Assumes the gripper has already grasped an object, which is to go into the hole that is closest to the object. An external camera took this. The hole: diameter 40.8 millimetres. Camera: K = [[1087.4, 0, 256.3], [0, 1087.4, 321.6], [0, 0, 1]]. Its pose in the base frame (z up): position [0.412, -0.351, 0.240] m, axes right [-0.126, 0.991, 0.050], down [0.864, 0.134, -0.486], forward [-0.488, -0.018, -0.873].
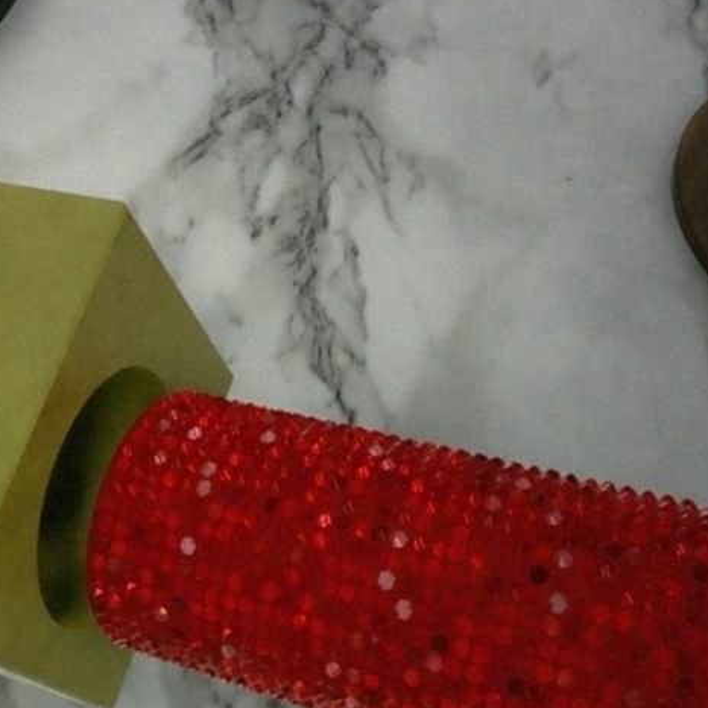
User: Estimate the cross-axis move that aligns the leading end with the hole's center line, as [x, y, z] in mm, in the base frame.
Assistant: [-0.4, -0.5, 2.1]

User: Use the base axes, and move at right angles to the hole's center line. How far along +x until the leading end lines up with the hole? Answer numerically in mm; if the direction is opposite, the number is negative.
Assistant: -0.4

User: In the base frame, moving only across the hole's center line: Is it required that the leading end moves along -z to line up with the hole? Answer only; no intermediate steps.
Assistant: No

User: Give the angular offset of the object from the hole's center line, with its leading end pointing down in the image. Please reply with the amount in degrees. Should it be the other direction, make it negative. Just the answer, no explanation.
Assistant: 0

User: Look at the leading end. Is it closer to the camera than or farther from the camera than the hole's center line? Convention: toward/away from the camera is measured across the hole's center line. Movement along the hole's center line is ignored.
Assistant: Farther

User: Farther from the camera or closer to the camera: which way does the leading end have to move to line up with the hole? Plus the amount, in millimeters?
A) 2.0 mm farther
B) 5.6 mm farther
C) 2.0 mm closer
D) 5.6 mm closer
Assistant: C

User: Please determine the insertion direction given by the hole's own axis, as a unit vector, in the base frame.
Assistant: [-0.21, -0.94, -0.27]

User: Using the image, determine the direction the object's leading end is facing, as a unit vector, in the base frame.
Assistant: [-0.22, -0.93, -0.28]

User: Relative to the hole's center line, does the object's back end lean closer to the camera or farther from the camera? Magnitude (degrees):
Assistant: 1° closer
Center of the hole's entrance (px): [112, 496]
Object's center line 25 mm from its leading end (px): [299, 554]
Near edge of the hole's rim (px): [49, 478]
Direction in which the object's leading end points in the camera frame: [-0.91, -0.18, 0.37]
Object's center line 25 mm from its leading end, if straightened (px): [300, 554]
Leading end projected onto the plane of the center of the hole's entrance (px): [116, 504]
